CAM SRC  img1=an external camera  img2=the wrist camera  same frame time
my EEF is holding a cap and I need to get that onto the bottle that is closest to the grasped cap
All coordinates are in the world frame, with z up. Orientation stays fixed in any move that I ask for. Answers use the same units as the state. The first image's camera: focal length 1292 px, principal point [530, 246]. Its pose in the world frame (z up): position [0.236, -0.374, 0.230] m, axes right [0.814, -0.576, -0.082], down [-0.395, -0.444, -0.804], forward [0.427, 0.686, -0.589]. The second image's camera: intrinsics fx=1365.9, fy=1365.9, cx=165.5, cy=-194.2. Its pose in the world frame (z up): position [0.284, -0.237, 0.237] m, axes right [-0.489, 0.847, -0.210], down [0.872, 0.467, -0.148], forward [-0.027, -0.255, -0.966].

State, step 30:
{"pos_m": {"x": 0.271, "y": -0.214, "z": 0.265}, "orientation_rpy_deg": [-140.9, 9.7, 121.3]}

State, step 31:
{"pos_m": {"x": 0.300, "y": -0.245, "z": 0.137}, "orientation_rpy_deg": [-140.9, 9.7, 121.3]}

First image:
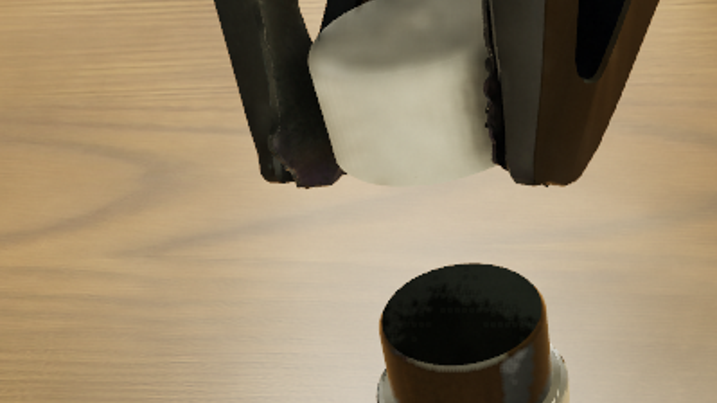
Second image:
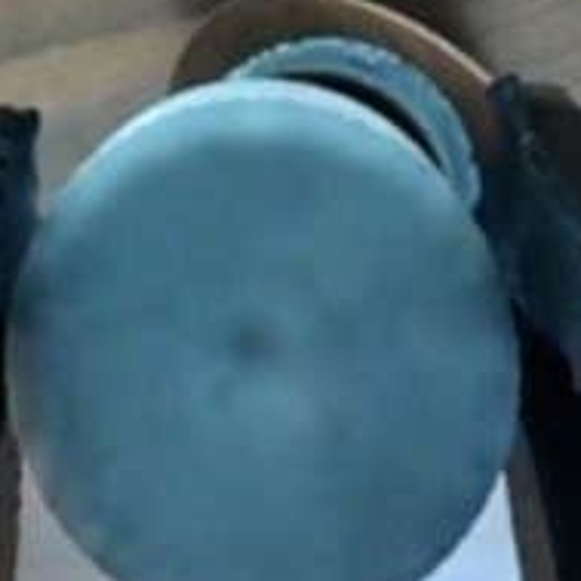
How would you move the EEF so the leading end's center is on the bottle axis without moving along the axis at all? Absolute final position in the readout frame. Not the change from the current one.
{"x": 0.298, "y": -0.246, "z": 0.137}
